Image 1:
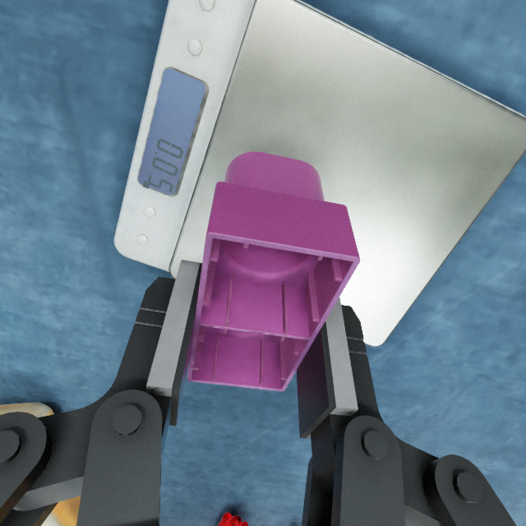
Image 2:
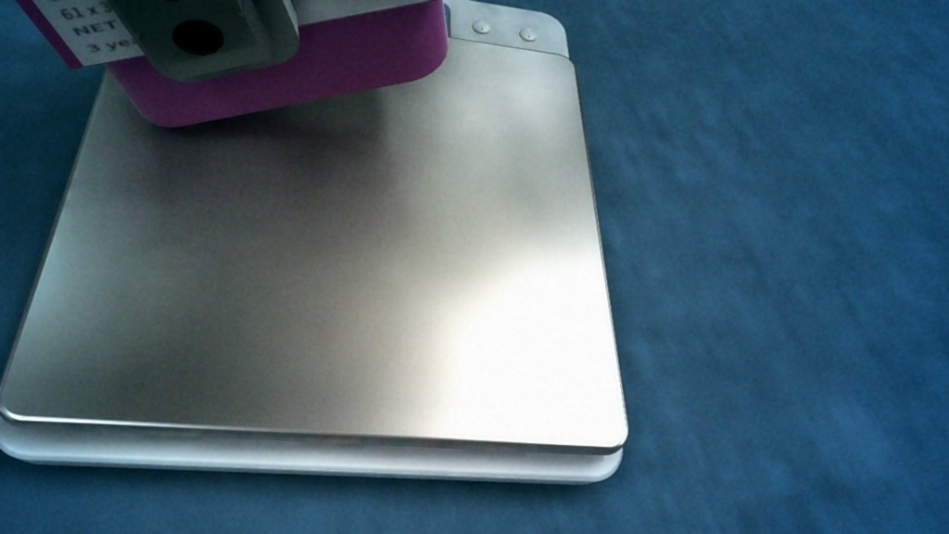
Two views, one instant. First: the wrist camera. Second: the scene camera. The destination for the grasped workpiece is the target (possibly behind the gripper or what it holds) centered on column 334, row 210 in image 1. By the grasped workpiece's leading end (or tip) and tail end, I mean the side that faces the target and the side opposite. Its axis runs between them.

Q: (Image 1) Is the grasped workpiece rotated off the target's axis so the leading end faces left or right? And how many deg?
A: Right, 4°

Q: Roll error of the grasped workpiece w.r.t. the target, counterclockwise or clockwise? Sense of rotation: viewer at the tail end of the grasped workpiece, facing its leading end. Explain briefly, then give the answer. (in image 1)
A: Across its leading end, its midline runs from (216, 228) to (299, 242)
Matched to the target, that would run from (218, 223) to (296, 247)
So it's rolled about 10° counterclockwise
Final answer: Counterclockwise

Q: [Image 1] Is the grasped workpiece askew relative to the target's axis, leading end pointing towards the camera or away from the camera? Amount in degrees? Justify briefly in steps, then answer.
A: Leading end at (258, 235)
30 mm back along its center line: (256, 308)
If it were straight, that would be at (256, 282)
The difference has a component of 27.8 px away from the camera
At about 3.23 px/mm, that's 27.8 / 3.23 = 8.6 mm
Its tail end leans asin(8.6 / 30) = 17° that way, so its leading end points towards the camera
Final answer: Towards, 17°
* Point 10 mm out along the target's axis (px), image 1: (340, 220)
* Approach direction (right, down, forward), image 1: [0.01, -0.47, 0.88]
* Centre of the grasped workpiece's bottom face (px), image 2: (291, 48)
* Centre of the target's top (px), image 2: (354, 192)
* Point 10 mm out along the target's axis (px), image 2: (359, 158)
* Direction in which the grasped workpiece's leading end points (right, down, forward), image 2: [0.06, 0.44, 0.90]
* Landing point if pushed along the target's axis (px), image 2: (290, 94)
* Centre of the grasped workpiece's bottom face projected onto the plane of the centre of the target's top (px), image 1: (259, 222)

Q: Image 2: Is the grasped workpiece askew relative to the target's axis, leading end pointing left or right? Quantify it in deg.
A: Right, 16°

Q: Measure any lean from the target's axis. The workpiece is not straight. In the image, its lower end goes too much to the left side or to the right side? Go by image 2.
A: right
